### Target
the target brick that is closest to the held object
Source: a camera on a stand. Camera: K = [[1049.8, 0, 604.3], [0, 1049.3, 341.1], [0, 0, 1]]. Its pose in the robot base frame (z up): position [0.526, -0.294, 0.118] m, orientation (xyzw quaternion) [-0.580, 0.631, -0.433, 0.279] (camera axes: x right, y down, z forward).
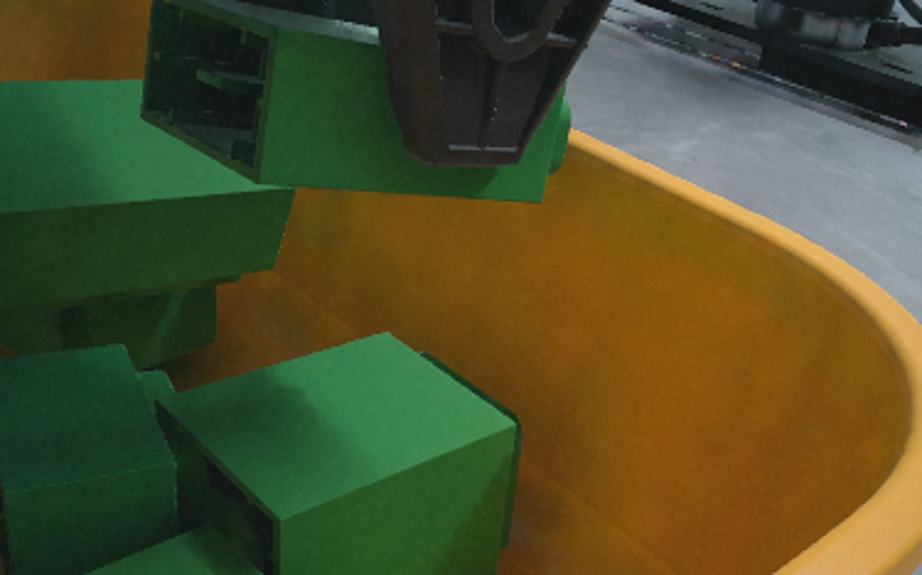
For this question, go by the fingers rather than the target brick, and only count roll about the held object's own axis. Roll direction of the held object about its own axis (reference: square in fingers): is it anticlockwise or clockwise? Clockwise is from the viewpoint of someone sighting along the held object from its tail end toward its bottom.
clockwise

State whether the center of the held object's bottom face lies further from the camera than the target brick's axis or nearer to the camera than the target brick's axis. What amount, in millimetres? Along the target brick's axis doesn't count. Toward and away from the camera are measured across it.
0 mm

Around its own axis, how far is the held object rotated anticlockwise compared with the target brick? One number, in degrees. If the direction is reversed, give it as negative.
-5

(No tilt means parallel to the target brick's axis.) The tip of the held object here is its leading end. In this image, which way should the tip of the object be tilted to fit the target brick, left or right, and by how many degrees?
Right, 6 degrees

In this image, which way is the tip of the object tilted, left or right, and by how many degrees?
Left, 6 degrees

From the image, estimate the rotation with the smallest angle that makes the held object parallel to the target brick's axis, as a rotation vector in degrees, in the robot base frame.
[-6, -11, 0]

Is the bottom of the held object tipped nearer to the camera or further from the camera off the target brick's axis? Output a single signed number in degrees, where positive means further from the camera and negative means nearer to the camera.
-11

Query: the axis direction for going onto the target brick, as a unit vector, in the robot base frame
[0.00, 0.00, -1.00]
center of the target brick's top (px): (340, 411)
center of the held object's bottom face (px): (345, 163)
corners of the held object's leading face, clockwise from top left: (139, 119), (406, 147), (542, 205), (256, 185)
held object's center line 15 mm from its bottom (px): (364, 40)
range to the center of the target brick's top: 15.3 cm
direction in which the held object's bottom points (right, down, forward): [-0.22, 0.94, 0.28]
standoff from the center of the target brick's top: 37 mm
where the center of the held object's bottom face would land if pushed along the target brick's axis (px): (336, 412)
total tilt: 12 deg
